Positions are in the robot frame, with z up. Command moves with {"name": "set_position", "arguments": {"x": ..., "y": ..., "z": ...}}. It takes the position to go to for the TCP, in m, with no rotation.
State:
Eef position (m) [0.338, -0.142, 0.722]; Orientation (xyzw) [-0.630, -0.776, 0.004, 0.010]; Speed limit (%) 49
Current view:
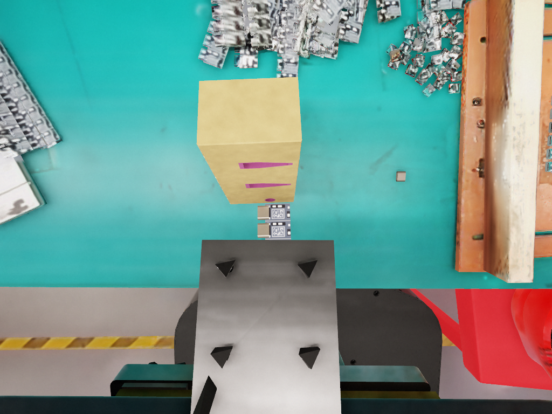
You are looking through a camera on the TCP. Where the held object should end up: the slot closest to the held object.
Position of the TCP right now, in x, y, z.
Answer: [0.338, -0.142, 0.722]
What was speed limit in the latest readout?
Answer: 49%
